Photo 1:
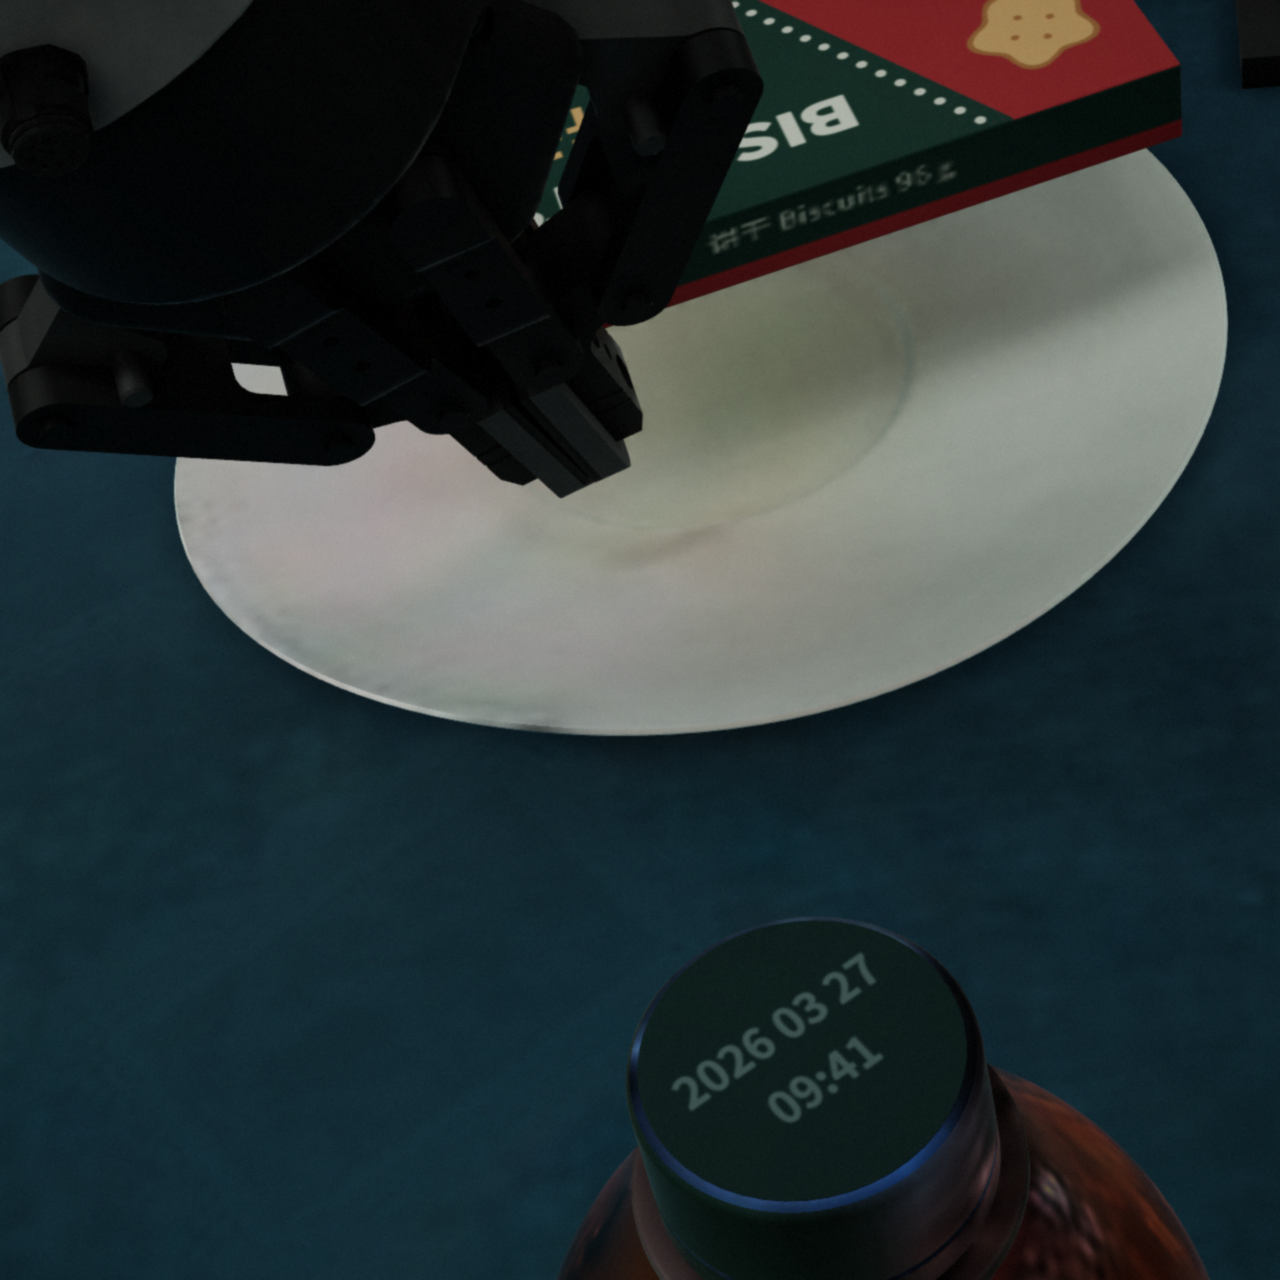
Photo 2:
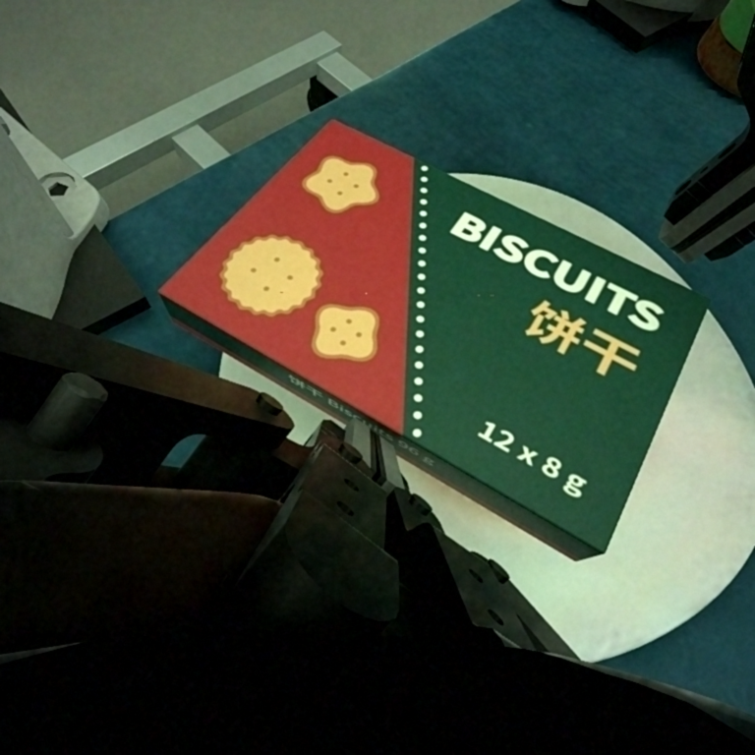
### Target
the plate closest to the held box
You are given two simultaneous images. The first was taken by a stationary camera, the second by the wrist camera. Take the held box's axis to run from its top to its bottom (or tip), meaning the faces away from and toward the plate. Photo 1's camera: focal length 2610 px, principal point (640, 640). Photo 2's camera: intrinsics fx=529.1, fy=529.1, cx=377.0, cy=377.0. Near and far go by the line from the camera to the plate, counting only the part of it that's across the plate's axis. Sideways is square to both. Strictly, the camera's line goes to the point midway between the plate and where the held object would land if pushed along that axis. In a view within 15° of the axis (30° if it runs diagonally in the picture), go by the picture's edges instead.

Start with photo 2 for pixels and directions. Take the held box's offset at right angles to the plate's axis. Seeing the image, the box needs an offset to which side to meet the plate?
The right
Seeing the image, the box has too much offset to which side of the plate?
The left
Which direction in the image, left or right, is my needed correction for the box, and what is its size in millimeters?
Right, 28.4 mm
